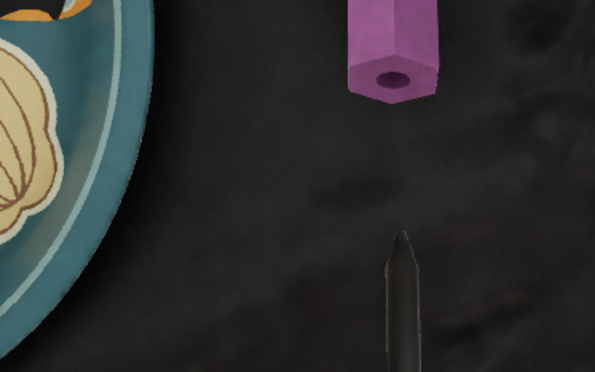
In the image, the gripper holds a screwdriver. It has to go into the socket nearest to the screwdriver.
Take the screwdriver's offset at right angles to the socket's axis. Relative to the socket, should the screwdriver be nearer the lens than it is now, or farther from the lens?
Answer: Farther
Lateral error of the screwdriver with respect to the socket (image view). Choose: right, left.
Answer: Right
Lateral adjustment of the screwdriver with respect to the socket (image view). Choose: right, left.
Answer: Left
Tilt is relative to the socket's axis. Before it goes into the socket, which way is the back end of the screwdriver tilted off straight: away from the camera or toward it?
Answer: The back end is tilted 11° toward the camera.
